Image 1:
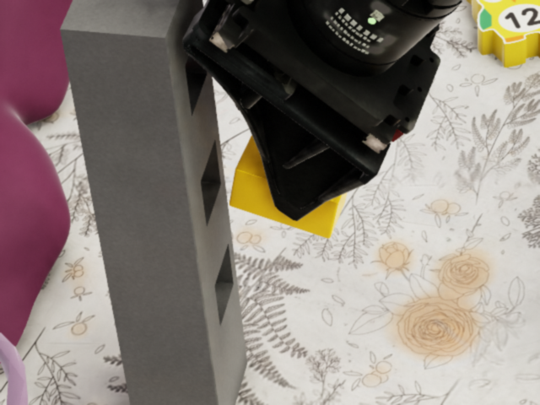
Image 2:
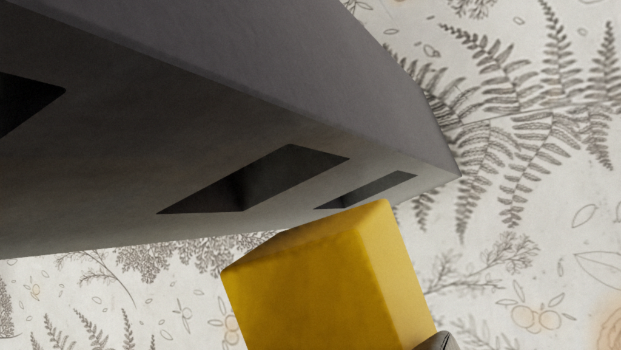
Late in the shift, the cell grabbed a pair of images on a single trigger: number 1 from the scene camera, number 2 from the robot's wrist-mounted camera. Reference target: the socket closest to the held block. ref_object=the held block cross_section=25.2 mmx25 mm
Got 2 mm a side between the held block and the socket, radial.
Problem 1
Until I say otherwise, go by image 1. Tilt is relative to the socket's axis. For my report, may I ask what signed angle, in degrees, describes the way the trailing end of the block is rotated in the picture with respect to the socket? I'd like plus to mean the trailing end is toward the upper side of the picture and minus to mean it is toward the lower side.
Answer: -12.6°
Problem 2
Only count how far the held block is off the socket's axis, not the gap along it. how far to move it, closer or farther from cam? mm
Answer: closer, 3 mm
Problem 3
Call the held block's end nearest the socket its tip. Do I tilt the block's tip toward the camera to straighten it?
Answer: No.
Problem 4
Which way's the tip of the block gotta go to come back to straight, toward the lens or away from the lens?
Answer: Away
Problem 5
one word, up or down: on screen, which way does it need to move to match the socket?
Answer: down
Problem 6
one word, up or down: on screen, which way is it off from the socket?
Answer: up
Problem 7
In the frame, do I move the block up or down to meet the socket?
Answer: down
